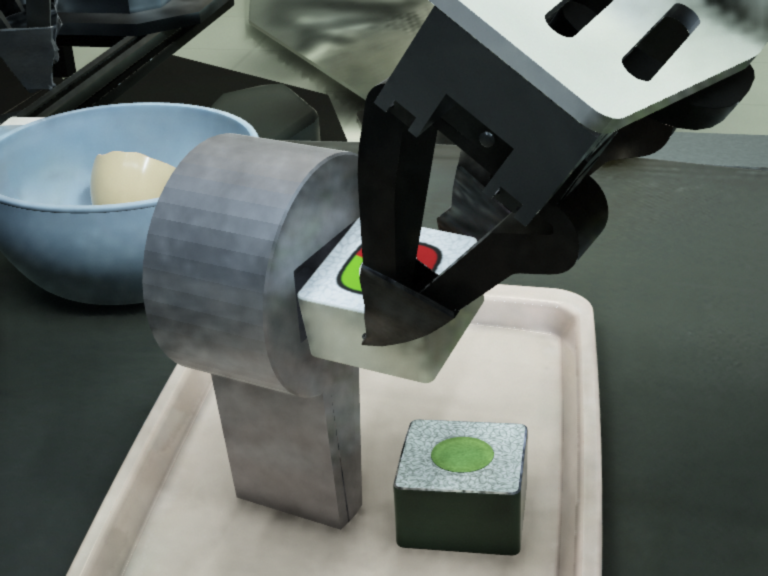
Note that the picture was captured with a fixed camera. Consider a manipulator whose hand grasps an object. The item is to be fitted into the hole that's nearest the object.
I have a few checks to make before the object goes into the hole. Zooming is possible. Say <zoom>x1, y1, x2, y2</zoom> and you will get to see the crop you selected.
<zoom>150, 130, 450, 430</zoom>
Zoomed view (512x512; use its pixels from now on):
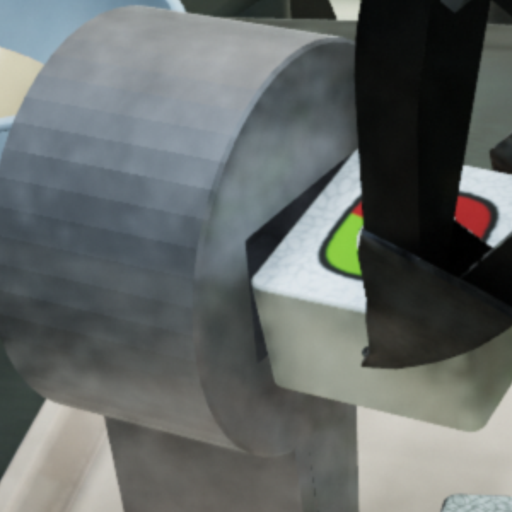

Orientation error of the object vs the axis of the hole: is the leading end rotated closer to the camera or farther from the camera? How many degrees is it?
1° closer

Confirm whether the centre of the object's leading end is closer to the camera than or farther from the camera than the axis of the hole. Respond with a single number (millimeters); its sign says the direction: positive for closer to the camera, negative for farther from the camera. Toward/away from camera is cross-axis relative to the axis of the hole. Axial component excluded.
1

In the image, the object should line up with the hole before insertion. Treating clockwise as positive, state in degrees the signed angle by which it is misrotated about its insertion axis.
-12°

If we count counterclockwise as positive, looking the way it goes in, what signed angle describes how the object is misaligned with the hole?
12°

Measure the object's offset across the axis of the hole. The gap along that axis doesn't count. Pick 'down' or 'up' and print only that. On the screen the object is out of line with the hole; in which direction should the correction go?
up

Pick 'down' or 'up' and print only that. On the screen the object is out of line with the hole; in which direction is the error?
down

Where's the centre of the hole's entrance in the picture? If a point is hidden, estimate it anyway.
(313, 249)

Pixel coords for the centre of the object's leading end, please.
(314, 262)

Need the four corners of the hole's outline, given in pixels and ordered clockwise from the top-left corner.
(244, 240), (366, 140), (374, 257), (257, 364)

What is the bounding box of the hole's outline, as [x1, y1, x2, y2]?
[244, 140, 374, 364]

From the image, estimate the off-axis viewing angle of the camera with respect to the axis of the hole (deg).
62

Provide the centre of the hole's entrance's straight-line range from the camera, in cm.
34.9 cm

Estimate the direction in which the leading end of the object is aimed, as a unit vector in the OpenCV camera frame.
[-0.88, -0.19, 0.43]

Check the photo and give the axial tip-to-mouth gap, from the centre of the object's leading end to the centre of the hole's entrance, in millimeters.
1

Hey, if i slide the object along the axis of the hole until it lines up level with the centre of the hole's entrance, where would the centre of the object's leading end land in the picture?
(308, 261)

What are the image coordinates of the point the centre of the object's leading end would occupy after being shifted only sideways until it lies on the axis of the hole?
(319, 250)

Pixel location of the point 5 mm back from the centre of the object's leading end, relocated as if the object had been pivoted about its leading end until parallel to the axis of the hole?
(341, 268)
